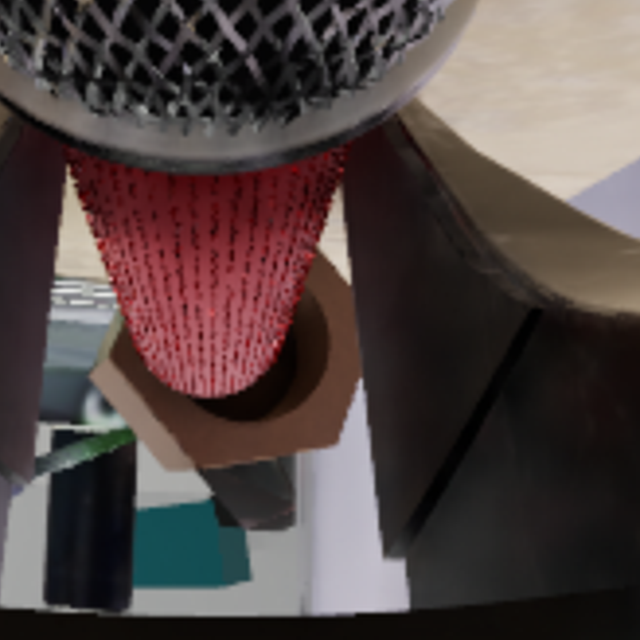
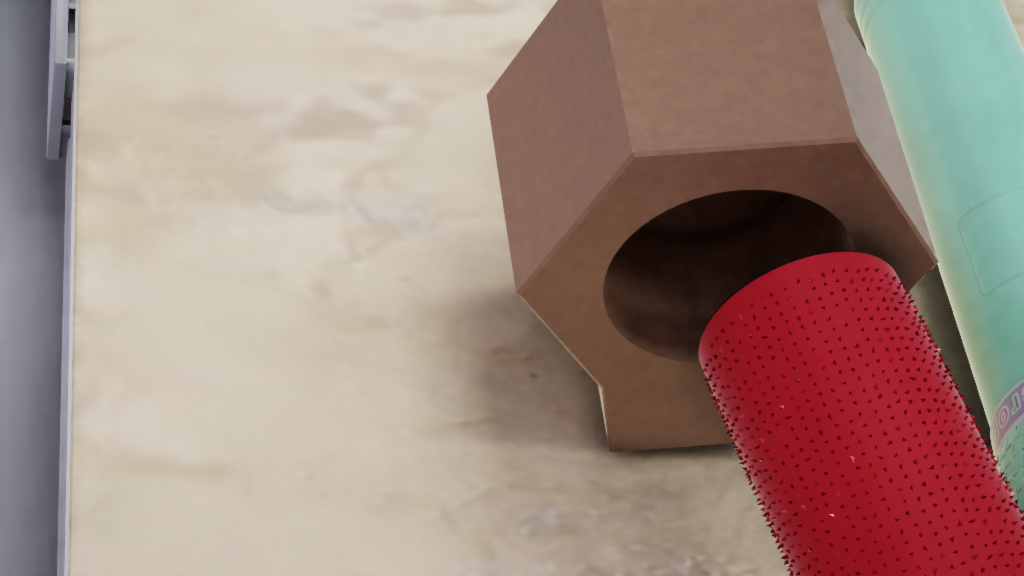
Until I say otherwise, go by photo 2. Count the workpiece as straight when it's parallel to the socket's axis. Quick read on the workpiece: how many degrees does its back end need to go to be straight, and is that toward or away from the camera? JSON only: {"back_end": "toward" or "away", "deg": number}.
{"back_end": "toward", "deg": 7}
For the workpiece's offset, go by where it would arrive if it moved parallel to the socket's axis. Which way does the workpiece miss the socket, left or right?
right
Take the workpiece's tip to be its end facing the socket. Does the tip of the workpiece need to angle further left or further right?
Further right
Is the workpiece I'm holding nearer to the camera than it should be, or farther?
It's farther than it should be.
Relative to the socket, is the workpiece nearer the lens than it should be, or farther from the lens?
Farther
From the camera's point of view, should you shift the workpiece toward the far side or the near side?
The near side
